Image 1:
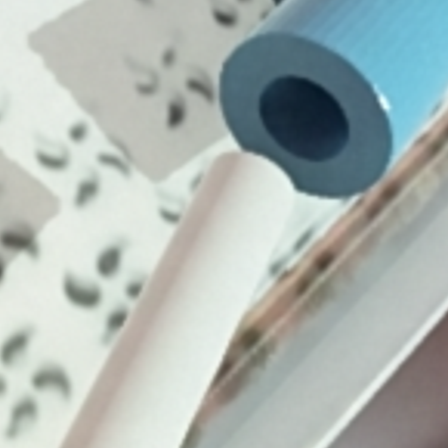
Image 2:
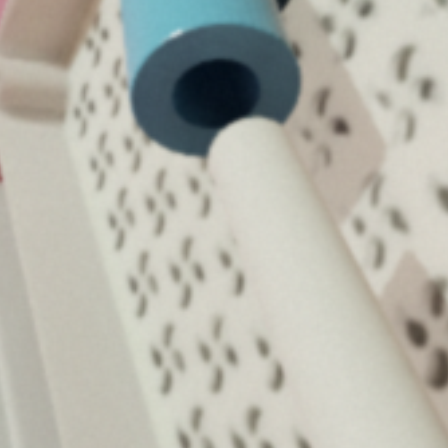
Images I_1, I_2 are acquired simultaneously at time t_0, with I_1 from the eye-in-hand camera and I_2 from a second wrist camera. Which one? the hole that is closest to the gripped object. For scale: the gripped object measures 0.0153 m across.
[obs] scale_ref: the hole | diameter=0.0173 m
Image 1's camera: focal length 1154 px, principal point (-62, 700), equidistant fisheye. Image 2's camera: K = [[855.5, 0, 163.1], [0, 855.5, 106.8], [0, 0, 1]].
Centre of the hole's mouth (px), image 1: (303, 119)
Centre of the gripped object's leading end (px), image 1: (251, 185)
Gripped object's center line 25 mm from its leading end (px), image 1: (197, 292)
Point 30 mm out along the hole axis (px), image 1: (224, 210)
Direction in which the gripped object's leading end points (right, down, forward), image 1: [0.46, -0.87, 0.20]
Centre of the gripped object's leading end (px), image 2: (250, 154)
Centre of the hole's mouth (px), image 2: (216, 94)
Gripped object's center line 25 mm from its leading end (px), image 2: (289, 241)
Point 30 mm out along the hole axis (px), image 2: (240, 206)
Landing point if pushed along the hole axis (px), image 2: (234, 92)
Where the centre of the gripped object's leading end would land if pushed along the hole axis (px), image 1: (296, 132)
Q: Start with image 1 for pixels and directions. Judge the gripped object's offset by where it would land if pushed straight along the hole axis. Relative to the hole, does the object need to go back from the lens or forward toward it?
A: Forward toward the lens, 3.6 mm.
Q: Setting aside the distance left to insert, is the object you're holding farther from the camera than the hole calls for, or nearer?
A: Farther
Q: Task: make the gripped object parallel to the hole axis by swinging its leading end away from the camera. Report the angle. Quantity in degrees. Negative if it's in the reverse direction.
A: +3
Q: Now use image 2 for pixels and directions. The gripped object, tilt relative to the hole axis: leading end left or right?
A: Left
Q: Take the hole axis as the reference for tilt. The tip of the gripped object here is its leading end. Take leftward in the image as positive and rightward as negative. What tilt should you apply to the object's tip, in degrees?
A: -6°
